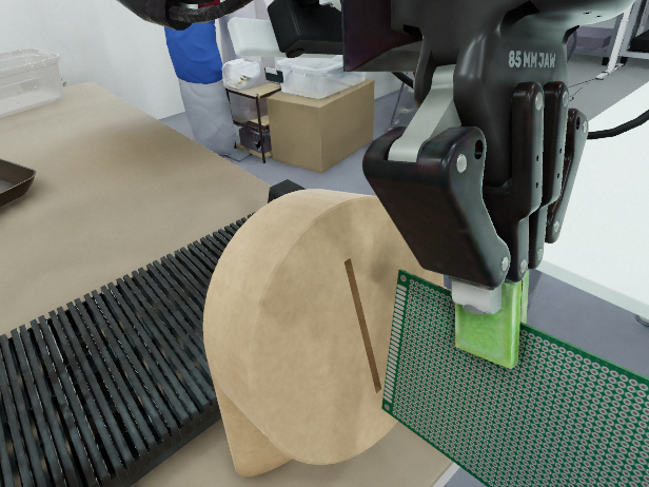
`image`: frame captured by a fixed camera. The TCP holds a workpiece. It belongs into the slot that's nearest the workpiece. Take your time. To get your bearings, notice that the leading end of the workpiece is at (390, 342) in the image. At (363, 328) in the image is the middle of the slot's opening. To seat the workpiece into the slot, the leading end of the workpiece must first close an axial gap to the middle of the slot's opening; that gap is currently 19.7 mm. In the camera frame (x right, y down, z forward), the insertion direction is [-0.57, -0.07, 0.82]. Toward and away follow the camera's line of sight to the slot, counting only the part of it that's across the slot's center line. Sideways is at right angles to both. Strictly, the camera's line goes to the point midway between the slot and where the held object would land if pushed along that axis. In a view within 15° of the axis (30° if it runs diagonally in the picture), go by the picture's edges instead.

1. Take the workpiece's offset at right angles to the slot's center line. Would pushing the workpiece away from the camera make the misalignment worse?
No
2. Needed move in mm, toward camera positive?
-1 mm
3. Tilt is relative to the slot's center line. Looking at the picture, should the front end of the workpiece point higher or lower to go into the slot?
lower
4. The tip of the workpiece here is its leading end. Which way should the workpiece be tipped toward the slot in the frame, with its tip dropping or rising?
dropping
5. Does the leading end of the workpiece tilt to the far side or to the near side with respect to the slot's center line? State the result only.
Near side
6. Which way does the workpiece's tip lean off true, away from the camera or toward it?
Toward
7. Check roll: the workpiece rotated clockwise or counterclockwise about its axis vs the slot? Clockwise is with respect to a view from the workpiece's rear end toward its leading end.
Clockwise
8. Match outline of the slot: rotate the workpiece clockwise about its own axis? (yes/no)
No
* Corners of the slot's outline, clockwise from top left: (344, 261), (350, 257), (381, 388), (376, 393)
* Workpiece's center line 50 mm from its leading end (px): (491, 402)
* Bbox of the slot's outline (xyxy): [344, 257, 381, 393]
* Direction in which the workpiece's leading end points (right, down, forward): [-0.66, -0.23, 0.71]
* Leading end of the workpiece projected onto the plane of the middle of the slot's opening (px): (362, 328)
